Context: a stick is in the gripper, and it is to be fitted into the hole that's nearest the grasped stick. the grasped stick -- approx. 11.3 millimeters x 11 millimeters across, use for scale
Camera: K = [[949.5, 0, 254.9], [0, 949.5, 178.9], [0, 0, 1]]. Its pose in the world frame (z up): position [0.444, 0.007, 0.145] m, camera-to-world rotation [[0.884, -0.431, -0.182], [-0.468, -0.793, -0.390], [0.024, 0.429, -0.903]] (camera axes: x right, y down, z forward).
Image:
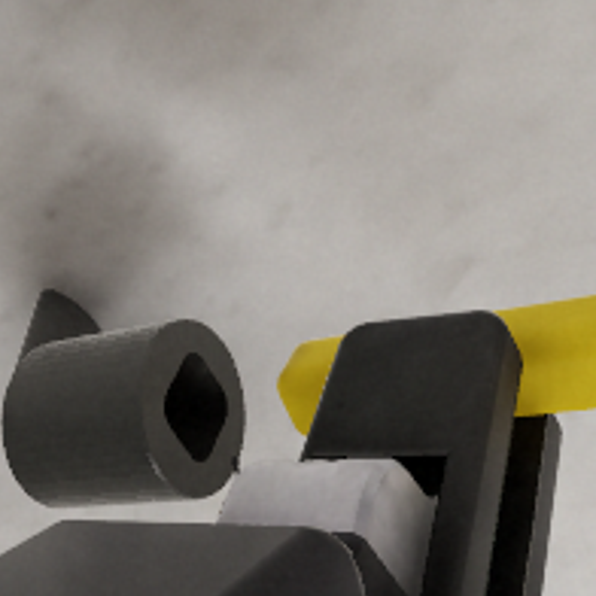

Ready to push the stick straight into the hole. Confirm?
Not yet. Twist the stick 8° counterclockwise, as seen from its back end. Then slide it straight in.
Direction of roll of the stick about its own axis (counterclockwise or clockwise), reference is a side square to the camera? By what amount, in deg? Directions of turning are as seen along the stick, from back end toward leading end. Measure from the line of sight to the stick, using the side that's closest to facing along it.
counterclockwise, 34°
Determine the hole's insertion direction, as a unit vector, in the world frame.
[-0.93, 0.02, -0.37]
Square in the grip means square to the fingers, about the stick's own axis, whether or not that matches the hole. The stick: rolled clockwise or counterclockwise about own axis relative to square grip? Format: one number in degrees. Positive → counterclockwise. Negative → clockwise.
-13
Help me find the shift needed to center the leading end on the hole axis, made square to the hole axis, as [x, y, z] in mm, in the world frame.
[-0.1, -0.4, 0.2]
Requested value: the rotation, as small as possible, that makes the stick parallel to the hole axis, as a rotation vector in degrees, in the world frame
[0, 0, 0]
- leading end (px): (293, 390)
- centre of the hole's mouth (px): (197, 406)
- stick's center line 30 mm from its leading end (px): (502, 363)
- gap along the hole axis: 16.8 mm
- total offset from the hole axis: 0.5 mm
